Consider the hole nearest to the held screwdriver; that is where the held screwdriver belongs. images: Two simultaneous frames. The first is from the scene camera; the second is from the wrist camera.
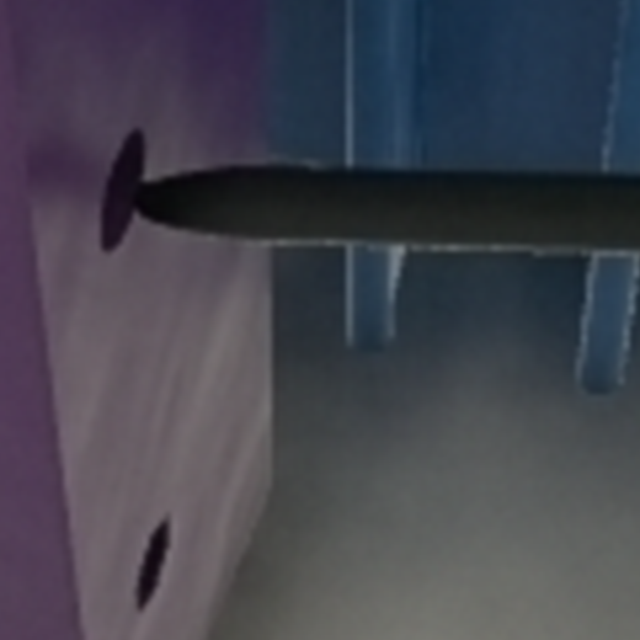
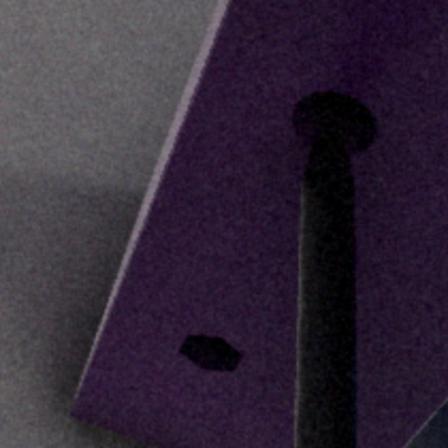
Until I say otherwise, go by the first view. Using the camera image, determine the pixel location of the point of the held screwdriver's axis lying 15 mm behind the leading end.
(409, 207)
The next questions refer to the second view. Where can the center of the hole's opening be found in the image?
(334, 124)
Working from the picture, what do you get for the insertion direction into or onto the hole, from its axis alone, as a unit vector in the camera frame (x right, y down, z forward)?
[0.23, -0.84, 0.49]
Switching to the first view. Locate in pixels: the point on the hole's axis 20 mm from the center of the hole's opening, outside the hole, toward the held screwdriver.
(482, 281)
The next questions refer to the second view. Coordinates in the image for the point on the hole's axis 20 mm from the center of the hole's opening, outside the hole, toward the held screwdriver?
(280, 325)
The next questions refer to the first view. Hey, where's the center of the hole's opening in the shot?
(123, 191)
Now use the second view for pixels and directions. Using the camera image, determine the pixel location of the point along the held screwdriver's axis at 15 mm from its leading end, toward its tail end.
(327, 270)
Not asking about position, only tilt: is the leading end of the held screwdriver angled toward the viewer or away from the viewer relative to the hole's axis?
away
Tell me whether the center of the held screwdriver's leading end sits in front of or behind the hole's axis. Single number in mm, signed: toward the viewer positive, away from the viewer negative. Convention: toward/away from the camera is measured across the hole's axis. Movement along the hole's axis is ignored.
0
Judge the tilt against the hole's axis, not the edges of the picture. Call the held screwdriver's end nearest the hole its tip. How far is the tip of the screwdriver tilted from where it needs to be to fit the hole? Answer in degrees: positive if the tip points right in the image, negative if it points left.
-10°
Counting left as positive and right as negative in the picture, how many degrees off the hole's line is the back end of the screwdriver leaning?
-10°
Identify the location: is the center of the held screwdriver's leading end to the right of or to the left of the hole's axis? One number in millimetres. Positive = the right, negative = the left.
0
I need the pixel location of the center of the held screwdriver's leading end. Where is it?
(328, 132)
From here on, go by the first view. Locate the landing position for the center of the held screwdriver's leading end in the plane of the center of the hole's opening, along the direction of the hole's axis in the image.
(122, 197)
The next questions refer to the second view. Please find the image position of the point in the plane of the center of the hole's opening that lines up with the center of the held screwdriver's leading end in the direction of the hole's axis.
(330, 125)
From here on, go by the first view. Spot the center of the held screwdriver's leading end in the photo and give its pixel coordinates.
(134, 200)
